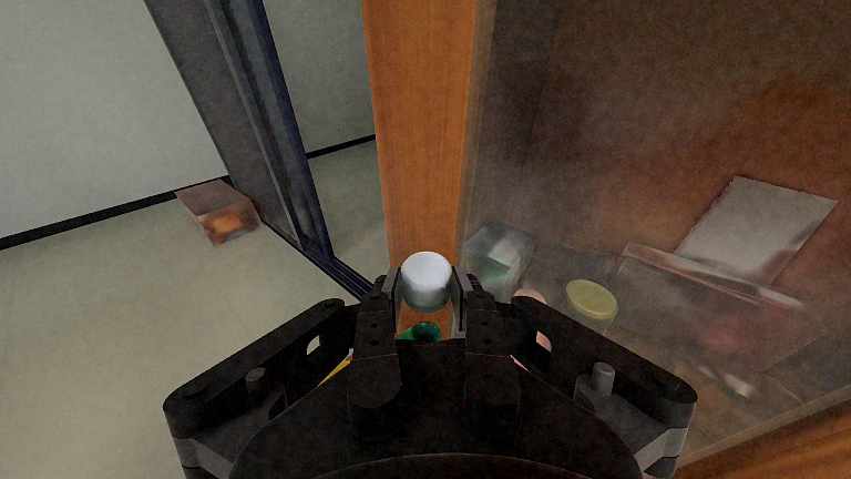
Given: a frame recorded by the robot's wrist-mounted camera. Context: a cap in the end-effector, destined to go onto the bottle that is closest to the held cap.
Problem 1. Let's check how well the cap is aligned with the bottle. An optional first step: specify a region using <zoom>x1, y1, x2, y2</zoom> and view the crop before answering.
<zoom>330, 230, 470, 370</zoom>
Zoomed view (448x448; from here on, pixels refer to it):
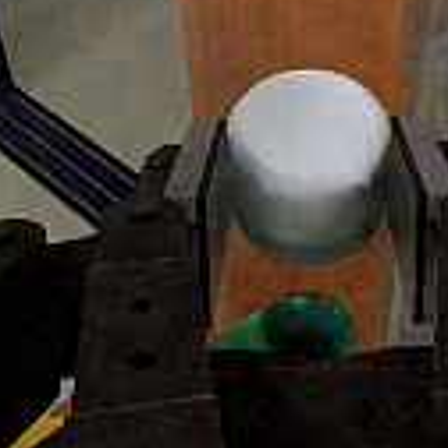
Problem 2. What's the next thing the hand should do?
Swing the cap's rear end 6.1° to the far side, pivoting on its lower end. Shift the cap 8.1 mm to the near side. Then push it straight on.
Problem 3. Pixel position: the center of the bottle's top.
[305, 333]
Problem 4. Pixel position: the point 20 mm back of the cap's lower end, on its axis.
[308, 136]
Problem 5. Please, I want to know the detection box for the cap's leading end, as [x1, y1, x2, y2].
[231, 138, 384, 266]
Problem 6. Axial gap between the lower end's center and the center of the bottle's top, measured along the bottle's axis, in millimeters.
35.9 mm
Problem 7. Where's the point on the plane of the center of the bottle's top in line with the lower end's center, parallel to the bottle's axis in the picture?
[307, 301]
